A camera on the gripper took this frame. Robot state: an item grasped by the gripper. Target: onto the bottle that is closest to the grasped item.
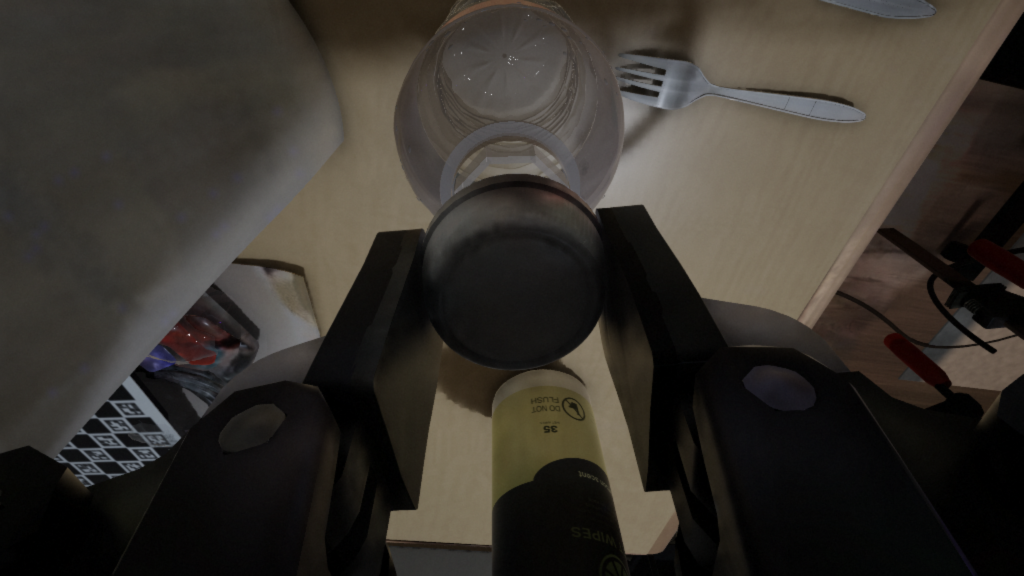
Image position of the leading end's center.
(513, 264)
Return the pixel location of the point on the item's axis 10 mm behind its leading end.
(516, 299)
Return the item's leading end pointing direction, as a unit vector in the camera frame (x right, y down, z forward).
[-0.04, -0.54, 0.84]
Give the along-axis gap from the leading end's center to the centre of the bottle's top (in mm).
24
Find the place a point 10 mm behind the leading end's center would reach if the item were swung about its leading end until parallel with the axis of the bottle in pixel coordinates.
(515, 300)
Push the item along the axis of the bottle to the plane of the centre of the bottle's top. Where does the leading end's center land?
(509, 200)
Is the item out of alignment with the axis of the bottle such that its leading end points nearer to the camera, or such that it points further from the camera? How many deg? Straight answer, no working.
1.8 deg further
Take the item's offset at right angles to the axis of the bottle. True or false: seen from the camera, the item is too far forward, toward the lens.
True
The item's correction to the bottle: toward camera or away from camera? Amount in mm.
Away from camera, 2 mm.
